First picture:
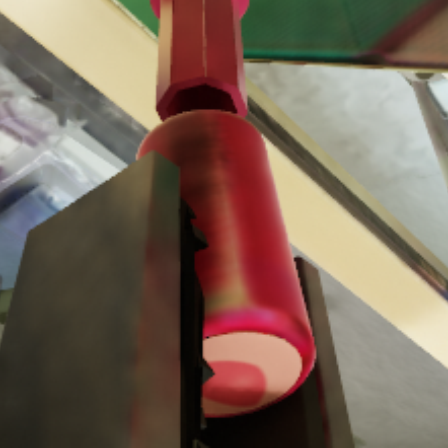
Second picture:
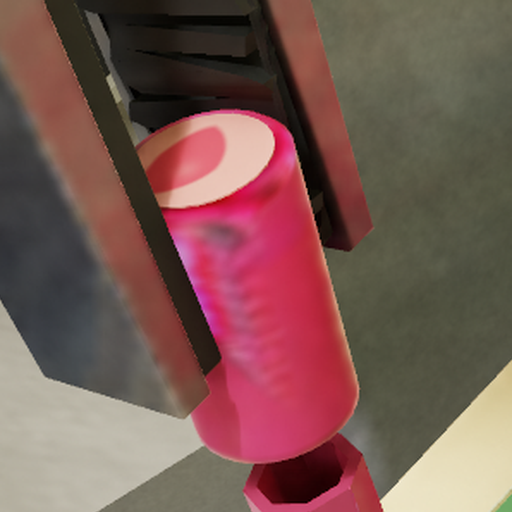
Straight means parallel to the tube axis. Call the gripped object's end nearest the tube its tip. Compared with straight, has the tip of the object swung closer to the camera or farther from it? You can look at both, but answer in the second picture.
farther
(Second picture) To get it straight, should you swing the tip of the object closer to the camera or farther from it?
closer
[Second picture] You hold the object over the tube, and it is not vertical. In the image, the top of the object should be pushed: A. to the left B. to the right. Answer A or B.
A
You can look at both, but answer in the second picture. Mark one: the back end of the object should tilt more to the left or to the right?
left
